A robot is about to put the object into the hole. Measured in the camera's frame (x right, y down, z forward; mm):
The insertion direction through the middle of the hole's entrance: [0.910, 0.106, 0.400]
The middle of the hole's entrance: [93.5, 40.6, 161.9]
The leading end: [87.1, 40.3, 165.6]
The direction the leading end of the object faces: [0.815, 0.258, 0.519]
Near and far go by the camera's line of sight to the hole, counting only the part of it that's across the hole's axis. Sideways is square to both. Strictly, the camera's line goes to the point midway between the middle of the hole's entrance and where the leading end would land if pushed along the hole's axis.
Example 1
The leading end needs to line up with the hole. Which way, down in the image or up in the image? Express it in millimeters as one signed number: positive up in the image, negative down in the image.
-1
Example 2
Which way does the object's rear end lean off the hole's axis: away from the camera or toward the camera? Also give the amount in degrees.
Toward, 10 deg
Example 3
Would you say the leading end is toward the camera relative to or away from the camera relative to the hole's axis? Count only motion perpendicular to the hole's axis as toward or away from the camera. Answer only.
Away
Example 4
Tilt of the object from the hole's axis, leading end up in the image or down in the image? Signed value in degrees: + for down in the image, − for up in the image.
7
